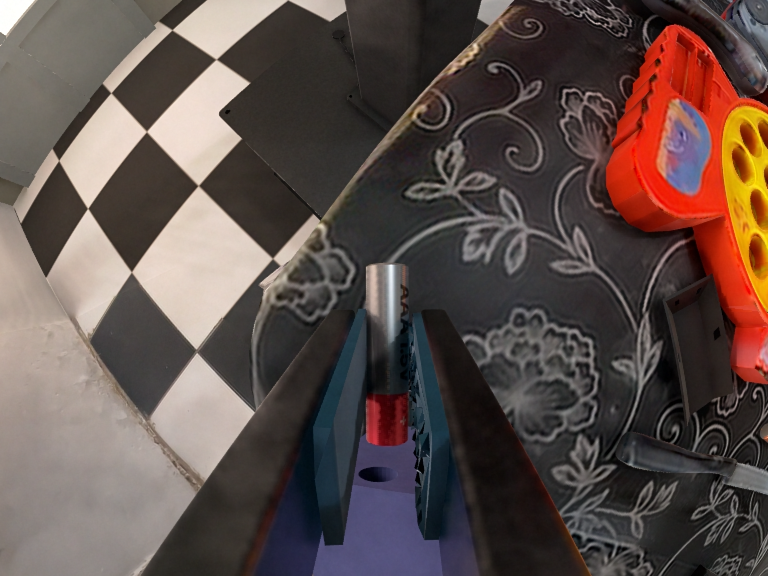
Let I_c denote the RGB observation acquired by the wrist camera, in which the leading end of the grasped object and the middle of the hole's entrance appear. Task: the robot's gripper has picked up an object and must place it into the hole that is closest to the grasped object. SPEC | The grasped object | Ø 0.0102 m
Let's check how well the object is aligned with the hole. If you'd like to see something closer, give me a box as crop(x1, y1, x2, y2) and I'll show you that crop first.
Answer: crop(220, 236, 560, 576)
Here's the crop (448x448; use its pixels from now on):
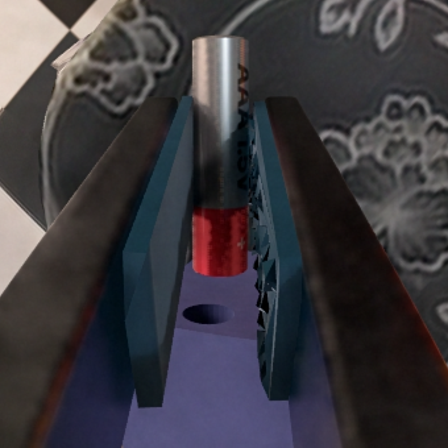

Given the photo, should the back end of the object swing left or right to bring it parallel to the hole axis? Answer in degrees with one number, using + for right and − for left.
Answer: +1

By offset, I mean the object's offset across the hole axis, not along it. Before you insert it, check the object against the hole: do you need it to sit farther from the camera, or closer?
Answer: Farther
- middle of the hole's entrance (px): [208, 313]
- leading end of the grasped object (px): [220, 274]
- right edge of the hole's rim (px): [234, 313]
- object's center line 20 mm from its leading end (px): [220, 171]
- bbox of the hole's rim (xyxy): [182, 303, 234, 324]
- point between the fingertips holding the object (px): [221, 147]
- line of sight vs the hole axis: 66°
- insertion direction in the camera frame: [-0.01, 1.00, -0.08]
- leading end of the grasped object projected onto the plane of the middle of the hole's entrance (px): [219, 332]
